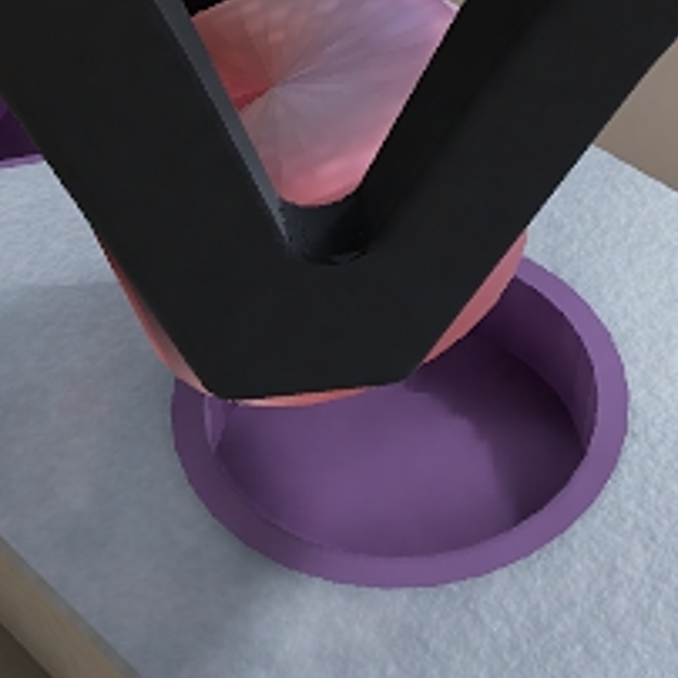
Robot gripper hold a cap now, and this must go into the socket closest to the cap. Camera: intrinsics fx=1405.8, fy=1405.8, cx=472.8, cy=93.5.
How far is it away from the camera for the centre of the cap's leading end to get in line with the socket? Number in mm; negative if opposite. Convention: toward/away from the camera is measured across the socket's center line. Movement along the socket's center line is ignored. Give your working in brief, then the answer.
Bottom at (335, 247), socket at (403, 386)
Gap along the axis ≈ 11.9 mm
Pushed straight in, it lands at (337, 346)
Its miss has a component of 40.1 px farther from the camera
Scale that way ≈ 8.94 px/mm
Offset = 40.1 / 8.94 = 4.5 mm
Answer: -4.5
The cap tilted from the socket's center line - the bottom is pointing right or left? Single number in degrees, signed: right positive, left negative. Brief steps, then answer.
Bottom at (335, 247)
10 mm back along its center line: (300, 156)
If it were straight, that would be at (334, 154)
The difference has a component of 34.6 px left
At about 13.0 px/mm, that's 34.6 / 13.0 = 2.7 mm
Its tail end leans asin(2.7 / 10) = 16° that way, so its bottom points right
Answer: 16
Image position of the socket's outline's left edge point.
(202, 387)
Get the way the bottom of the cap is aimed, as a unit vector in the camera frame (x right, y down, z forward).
[0.22, 0.77, 0.59]
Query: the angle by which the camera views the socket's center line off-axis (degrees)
40
